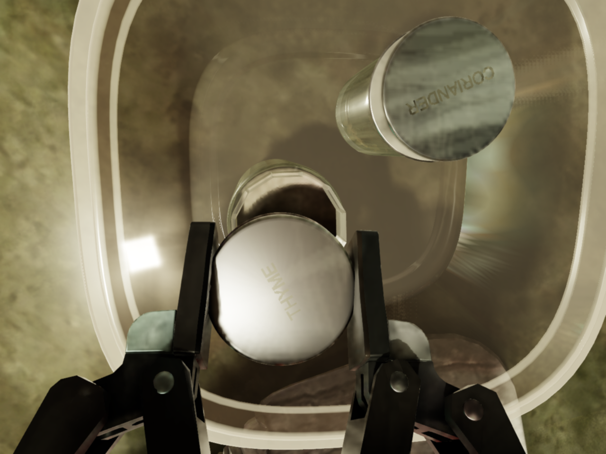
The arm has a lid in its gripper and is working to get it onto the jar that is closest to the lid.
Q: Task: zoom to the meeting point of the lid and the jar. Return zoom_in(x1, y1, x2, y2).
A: zoom_in(100, 120, 430, 450)
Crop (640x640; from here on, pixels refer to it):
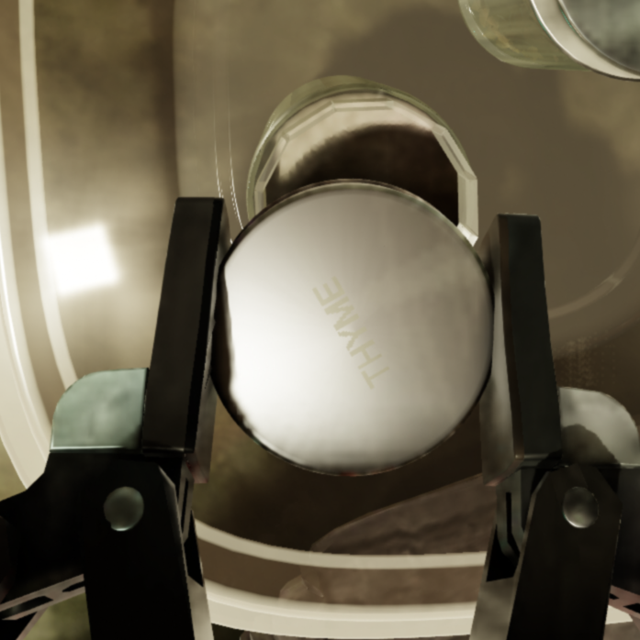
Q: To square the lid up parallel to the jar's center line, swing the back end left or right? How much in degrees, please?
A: Right, 1.9°
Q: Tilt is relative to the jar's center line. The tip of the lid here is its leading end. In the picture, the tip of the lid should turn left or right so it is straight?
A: left
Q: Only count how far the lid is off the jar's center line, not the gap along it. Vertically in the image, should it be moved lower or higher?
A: Higher
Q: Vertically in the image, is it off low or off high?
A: Low
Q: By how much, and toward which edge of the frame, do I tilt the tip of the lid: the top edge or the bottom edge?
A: 7.0° toward the top edge
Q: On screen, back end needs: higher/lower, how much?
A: Lower, 7.0°
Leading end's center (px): (350, 315)
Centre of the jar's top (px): (368, 214)
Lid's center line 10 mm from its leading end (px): (352, 327)
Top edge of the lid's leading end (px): (348, 178)
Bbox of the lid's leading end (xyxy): [211, 179, 485, 450]
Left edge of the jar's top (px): (252, 216)
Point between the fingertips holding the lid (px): (353, 222)
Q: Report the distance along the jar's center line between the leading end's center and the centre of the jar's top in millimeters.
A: Can't tell exactly when looking along the axis: probably 0 to 12 mm. A look from the side would help.
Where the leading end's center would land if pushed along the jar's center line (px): (348, 308)
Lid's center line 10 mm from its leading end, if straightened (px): (354, 335)
